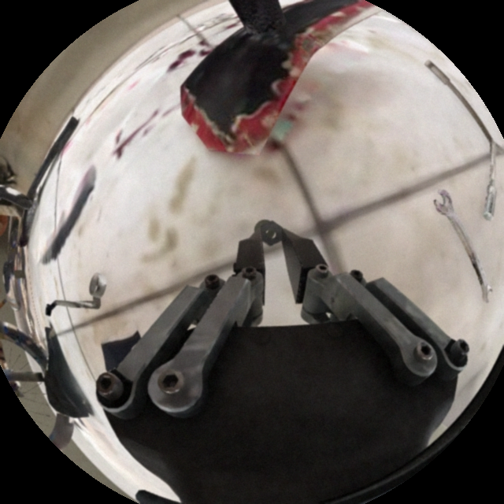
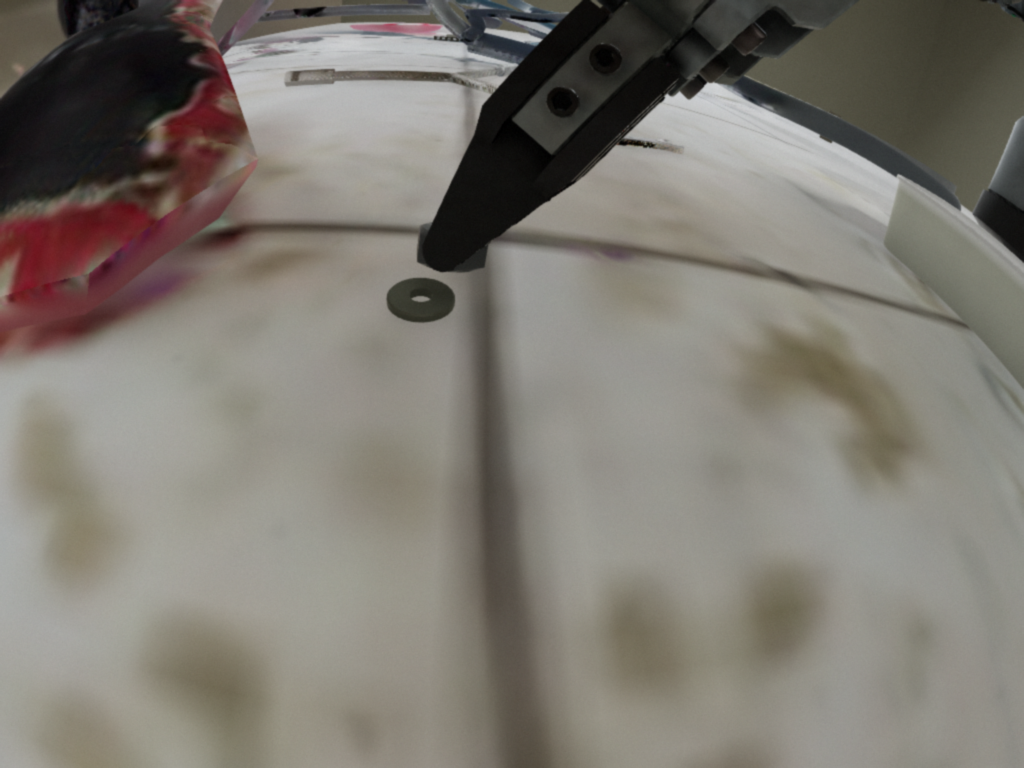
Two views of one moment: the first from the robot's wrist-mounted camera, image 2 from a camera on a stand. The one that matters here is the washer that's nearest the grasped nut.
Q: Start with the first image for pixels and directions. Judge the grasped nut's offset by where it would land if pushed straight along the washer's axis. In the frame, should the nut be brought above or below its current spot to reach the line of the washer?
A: Above
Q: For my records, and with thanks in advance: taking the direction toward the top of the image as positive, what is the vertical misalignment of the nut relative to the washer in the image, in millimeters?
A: -4.3 mm
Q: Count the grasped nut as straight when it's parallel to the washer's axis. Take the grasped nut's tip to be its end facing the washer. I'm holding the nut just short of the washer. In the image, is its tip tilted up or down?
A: Down
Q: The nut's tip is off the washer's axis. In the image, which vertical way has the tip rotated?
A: Down
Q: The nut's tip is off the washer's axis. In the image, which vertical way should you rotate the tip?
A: Up
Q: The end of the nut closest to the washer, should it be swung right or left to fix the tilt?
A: It should be swung right.
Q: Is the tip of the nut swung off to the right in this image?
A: No.
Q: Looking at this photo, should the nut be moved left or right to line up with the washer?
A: It should be moved left.
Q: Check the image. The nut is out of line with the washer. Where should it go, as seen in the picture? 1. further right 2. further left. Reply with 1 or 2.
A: 2
